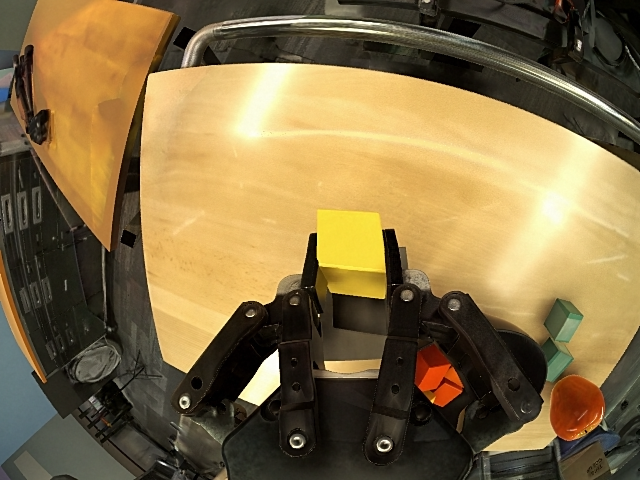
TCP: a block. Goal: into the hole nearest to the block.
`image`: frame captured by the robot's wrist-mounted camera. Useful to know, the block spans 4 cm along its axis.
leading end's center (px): (355, 270)
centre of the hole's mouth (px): (360, 303)
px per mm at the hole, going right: 1.7
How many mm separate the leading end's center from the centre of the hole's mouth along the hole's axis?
Hard to tell when looking along the axis: roughly 0 to 8 mm. A side view would settle it.
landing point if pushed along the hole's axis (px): (355, 273)
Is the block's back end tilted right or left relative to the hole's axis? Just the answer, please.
left
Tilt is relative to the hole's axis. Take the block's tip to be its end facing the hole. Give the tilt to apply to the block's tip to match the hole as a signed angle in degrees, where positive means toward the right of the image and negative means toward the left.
-7°
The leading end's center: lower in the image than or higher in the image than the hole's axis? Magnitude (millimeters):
19.3 mm higher
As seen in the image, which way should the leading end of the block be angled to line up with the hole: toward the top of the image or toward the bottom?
top
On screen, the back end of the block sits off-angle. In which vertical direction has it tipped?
Up
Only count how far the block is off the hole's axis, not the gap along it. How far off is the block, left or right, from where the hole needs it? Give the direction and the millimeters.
2.4 mm left
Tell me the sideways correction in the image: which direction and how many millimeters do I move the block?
Right, 2.4 mm
